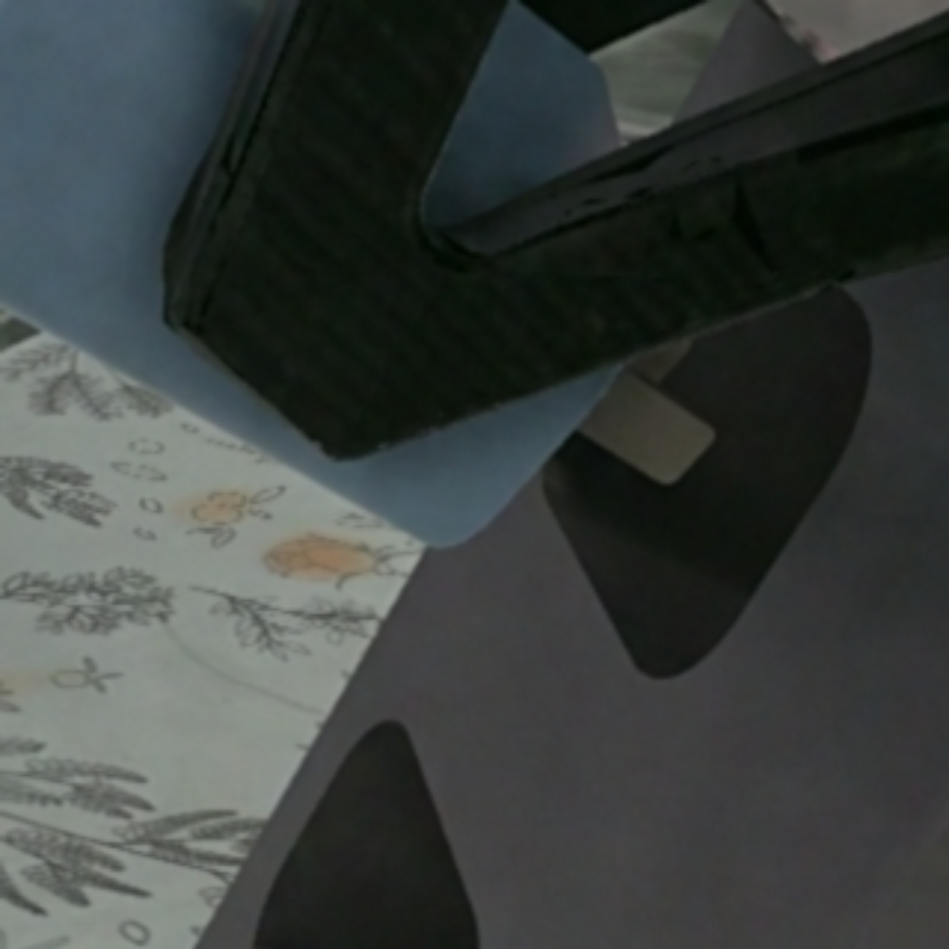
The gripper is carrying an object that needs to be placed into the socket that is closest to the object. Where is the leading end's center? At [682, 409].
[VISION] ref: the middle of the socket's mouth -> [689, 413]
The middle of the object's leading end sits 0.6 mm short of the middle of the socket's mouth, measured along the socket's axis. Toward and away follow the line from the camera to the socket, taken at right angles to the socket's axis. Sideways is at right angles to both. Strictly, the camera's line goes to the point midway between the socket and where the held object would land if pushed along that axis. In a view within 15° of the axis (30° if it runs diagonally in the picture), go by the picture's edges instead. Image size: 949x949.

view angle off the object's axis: 64°
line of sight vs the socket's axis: 64°
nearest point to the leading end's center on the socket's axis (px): [682, 410]
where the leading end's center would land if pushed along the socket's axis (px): [688, 413]
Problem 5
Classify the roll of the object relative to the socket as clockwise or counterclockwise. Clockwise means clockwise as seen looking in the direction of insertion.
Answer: clockwise
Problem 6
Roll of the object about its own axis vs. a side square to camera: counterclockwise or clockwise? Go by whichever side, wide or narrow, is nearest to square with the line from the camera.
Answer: clockwise
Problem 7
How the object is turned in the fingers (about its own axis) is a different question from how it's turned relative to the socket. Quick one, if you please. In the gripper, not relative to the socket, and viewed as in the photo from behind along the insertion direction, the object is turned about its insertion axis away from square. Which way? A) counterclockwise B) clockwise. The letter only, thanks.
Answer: B
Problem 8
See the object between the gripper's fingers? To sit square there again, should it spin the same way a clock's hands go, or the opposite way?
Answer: It should spin the opposite way to a clock's hands, by 13°.
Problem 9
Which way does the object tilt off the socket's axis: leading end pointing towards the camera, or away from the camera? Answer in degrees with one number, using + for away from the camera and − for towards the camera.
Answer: 1
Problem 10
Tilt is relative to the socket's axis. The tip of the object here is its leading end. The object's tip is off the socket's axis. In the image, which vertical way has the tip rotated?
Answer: Down
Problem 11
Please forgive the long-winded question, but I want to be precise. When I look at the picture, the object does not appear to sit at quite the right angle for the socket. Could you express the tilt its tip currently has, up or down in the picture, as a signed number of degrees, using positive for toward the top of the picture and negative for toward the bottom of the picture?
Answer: -5°
